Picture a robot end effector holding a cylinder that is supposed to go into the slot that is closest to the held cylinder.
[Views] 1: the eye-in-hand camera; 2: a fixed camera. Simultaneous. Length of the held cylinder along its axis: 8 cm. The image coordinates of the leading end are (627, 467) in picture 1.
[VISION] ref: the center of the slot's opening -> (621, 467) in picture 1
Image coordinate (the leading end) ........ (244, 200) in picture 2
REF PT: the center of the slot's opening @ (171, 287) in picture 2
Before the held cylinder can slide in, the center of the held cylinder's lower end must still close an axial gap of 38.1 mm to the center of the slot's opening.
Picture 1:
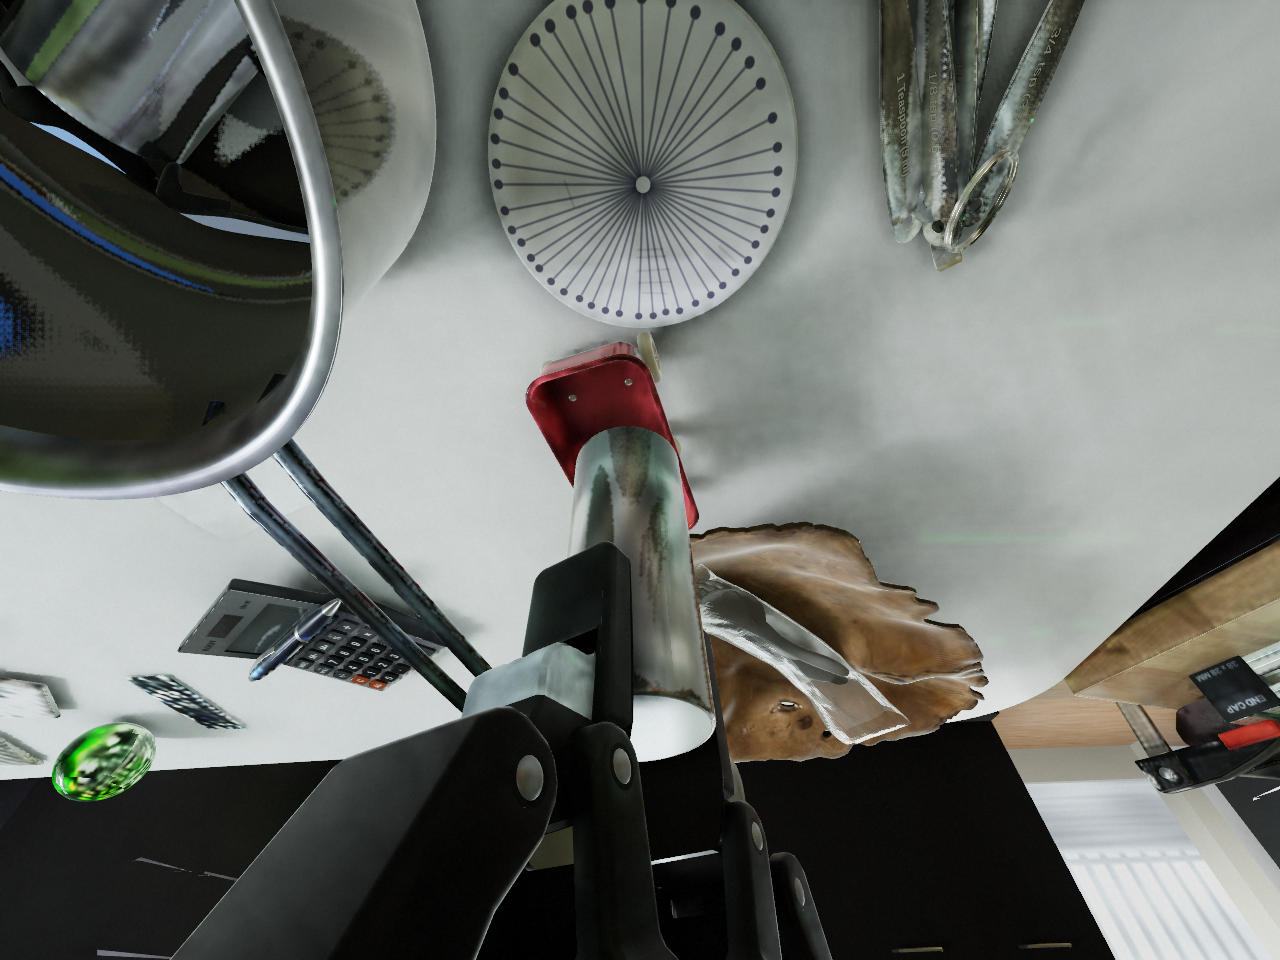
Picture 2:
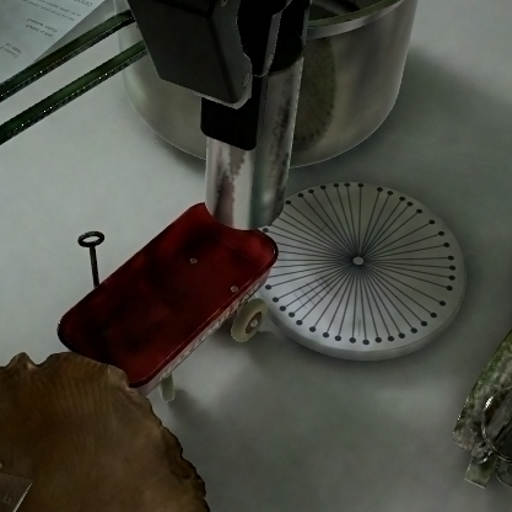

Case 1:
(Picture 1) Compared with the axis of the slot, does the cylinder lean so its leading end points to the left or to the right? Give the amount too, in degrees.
1° left

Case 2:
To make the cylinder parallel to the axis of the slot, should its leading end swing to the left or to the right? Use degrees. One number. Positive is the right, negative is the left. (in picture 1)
1

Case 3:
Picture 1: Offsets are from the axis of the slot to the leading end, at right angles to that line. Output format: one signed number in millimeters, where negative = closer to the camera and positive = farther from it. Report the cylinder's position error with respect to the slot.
-33.4

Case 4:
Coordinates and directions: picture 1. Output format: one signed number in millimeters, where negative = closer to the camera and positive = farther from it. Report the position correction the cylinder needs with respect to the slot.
33.4

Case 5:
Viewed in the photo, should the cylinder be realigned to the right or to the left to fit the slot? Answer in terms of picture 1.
Left

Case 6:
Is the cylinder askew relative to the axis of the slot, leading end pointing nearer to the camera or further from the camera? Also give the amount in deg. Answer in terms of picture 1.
2° further

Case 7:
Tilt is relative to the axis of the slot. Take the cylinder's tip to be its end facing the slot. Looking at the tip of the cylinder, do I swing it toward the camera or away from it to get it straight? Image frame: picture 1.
Toward
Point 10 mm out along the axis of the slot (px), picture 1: (621, 483)
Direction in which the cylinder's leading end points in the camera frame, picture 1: [-0.03, -0.66, 0.75]
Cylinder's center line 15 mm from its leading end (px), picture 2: (246, 174)
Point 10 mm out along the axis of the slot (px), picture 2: (170, 272)
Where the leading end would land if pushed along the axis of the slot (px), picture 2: (241, 259)
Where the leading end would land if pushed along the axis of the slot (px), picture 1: (627, 399)
